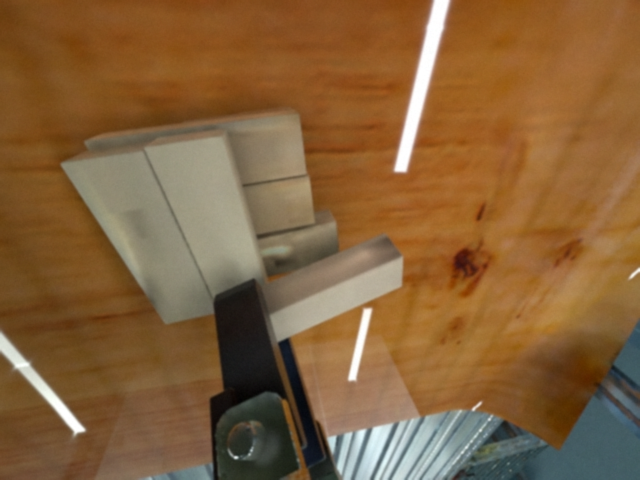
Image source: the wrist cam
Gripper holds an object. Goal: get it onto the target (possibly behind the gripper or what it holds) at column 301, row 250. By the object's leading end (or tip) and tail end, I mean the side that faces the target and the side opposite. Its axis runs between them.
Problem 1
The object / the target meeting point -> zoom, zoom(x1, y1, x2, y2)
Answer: zoom(190, 150, 430, 390)
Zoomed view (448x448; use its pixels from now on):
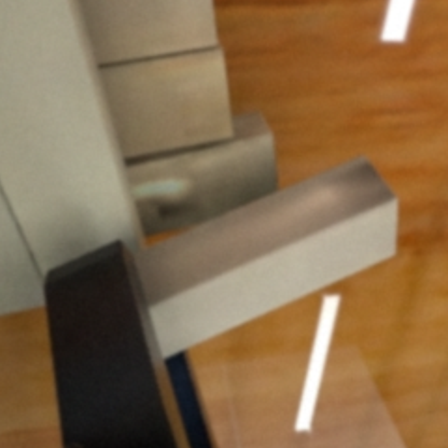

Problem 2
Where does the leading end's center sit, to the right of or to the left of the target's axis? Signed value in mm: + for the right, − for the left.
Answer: +0.7

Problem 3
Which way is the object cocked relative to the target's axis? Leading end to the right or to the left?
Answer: Left

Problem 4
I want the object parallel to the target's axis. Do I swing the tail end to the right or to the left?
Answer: Left

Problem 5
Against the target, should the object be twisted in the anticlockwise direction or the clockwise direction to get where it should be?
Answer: clockwise

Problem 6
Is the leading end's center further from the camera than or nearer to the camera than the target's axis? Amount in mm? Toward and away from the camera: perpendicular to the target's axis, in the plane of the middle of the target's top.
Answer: Further, 4.1 mm

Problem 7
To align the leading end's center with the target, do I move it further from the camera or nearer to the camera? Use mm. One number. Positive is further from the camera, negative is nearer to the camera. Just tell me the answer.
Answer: -4.1

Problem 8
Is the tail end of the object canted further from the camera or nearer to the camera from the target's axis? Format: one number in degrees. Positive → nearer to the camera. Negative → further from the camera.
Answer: -13

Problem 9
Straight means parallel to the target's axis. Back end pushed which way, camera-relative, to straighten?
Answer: Toward the camera.

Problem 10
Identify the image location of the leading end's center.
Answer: (226, 245)

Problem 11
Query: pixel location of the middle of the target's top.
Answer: (207, 188)

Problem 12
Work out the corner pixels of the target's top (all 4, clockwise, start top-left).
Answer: (122, 167), (274, 132), (282, 206), (146, 239)

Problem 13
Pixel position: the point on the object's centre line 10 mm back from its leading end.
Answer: (239, 278)

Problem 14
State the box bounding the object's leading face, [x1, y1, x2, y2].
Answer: [55, 152, 366, 328]

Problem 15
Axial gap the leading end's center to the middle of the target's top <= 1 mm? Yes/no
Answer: No

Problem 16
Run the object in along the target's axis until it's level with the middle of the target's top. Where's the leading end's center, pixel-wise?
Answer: (213, 198)

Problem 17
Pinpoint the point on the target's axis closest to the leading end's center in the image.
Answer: (219, 233)
